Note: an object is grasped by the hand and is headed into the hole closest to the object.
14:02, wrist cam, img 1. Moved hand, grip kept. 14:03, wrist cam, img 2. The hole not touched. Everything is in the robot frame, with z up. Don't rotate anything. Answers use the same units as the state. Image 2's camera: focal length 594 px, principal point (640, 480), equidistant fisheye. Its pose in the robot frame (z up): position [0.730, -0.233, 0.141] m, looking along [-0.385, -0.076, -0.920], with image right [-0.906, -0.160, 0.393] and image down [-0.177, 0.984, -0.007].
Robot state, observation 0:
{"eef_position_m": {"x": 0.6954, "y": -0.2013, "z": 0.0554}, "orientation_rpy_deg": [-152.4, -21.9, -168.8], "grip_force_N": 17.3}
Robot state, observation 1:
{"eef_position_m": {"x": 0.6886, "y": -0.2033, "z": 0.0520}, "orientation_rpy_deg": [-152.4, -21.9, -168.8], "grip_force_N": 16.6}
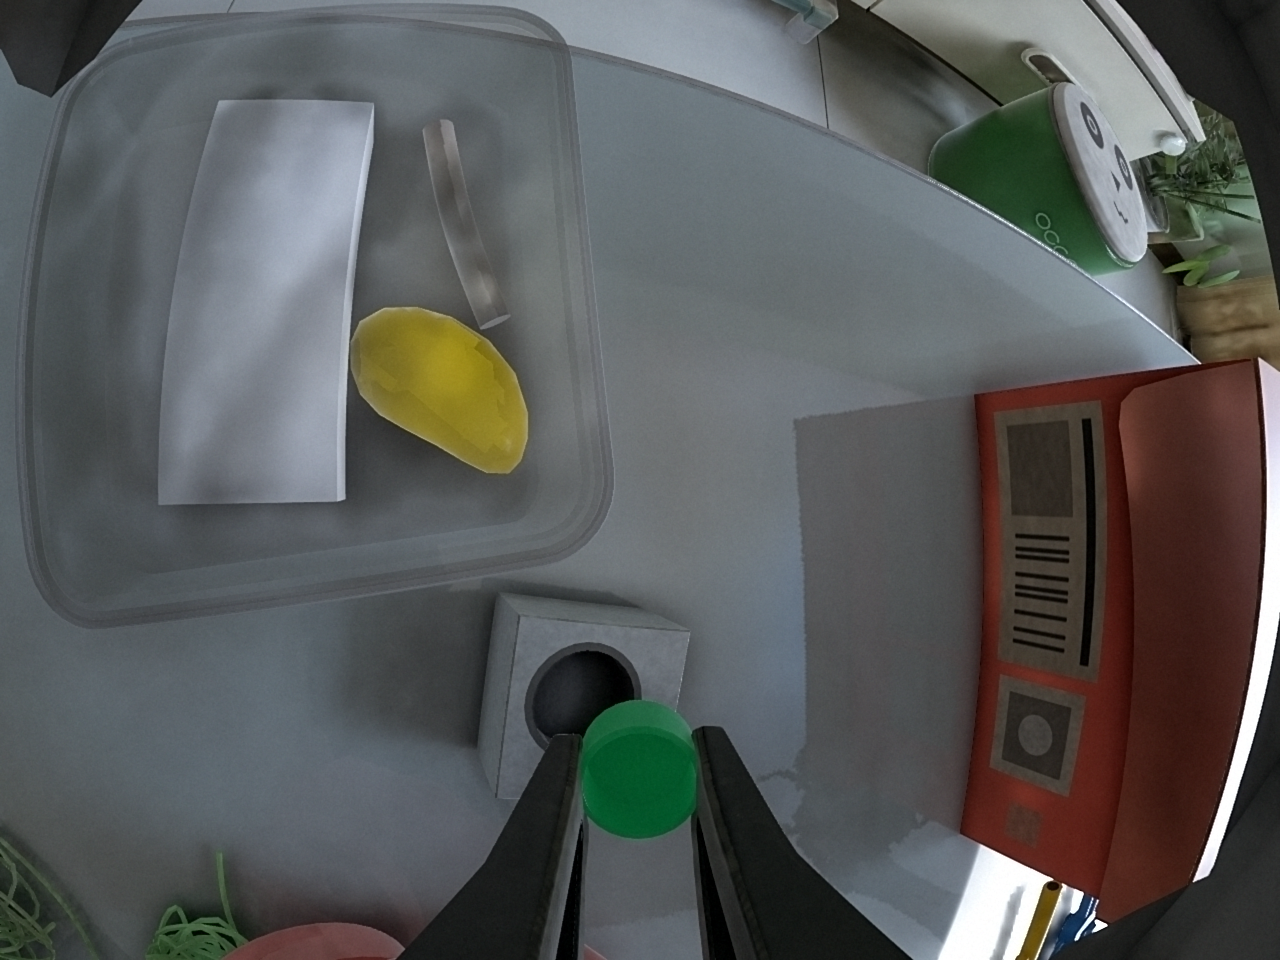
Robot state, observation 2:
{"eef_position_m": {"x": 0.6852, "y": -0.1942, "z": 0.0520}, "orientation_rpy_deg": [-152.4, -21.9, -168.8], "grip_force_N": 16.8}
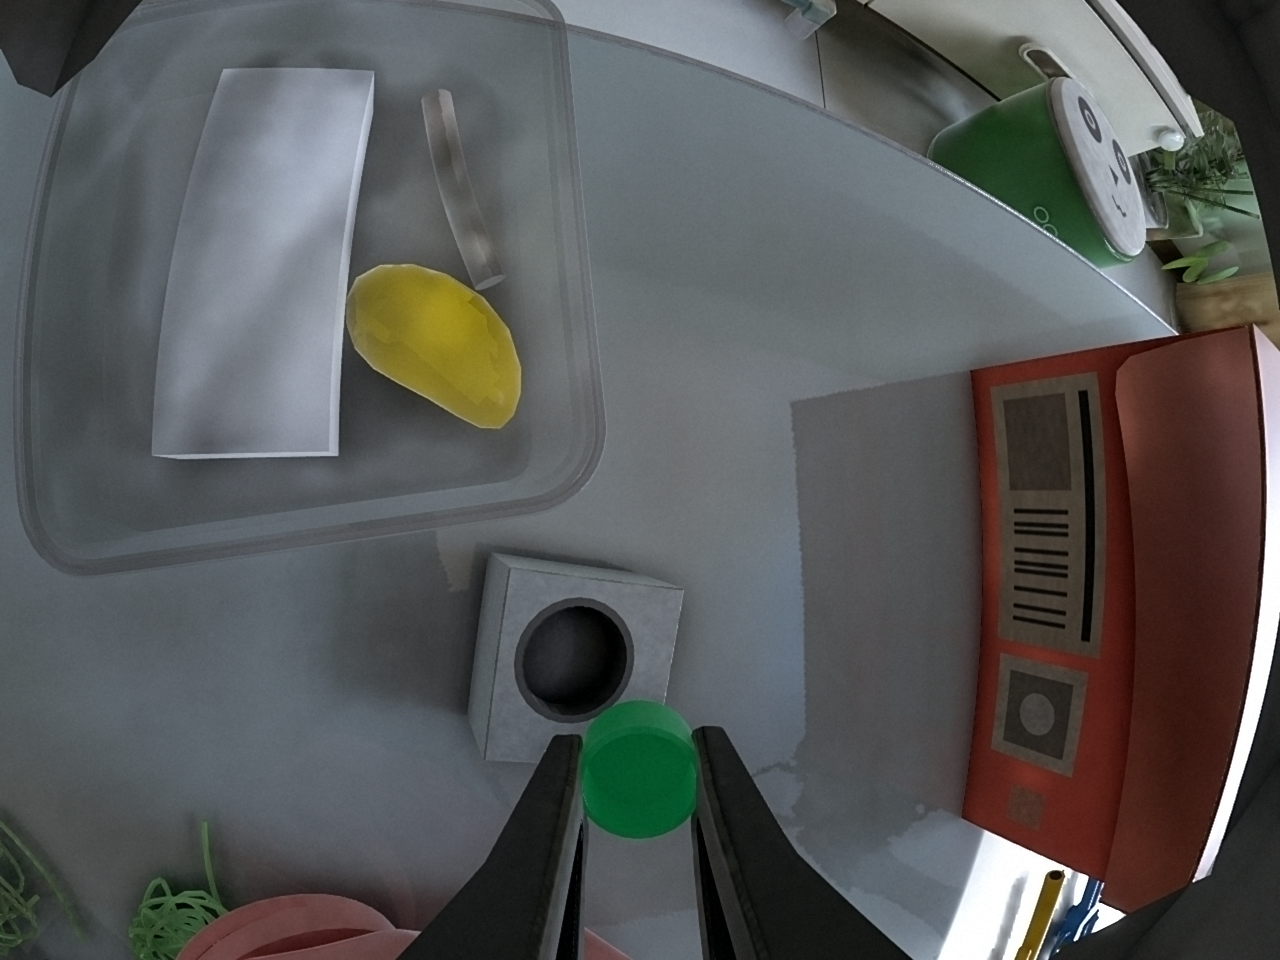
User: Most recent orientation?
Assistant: [-152.4, -21.9, -168.8]
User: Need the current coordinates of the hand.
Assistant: {"x": 0.6852, "y": -0.1942, "z": 0.0520}
